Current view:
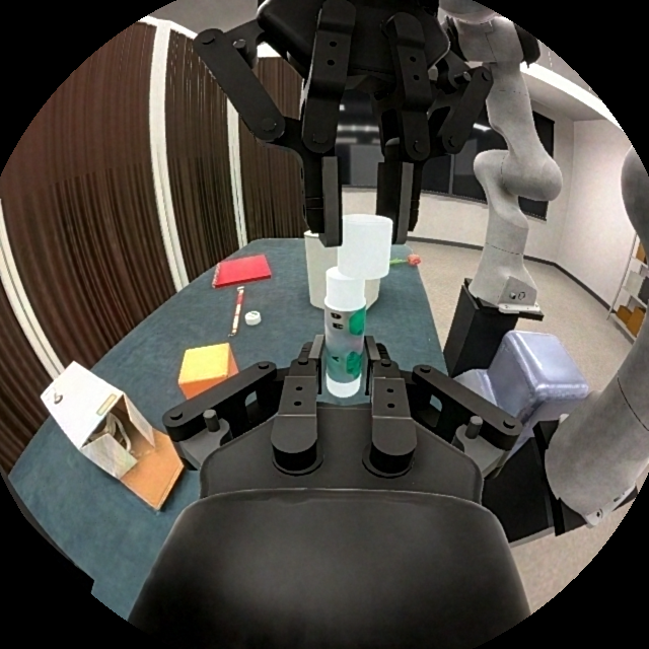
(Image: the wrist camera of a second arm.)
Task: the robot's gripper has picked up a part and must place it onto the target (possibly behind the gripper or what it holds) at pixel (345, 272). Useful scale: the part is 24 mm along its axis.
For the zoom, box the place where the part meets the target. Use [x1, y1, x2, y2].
[290, 190, 420, 320]
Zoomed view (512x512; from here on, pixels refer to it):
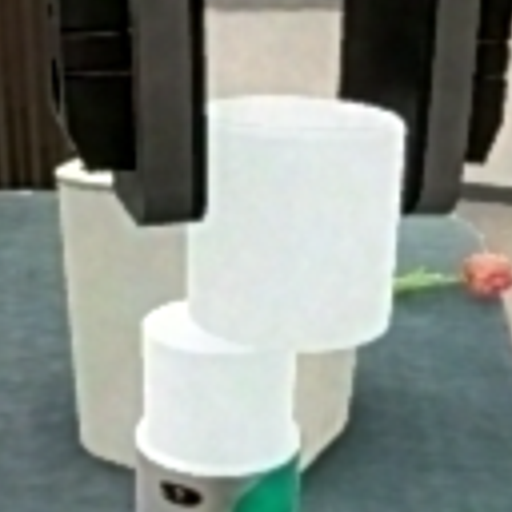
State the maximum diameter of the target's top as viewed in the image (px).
155 px
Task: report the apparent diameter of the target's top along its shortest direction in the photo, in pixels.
57 px
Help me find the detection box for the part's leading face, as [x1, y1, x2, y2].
[187, 279, 388, 352]
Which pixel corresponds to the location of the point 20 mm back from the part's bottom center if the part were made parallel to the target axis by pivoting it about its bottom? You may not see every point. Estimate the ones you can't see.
(294, 146)
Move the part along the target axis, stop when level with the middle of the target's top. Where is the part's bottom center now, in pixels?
(285, 364)
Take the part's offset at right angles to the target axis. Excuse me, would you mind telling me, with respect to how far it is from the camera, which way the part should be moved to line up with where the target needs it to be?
Farther from the camera
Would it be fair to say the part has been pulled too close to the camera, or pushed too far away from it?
pulled
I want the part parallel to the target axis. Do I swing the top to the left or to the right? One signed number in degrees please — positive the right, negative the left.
0
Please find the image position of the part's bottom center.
(288, 312)
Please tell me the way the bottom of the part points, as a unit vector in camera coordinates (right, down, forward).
[0.02, 0.83, 0.56]
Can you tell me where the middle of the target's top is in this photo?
(219, 322)
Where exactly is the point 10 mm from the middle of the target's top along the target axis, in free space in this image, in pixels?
(220, 250)
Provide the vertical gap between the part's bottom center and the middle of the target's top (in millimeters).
6.7 mm
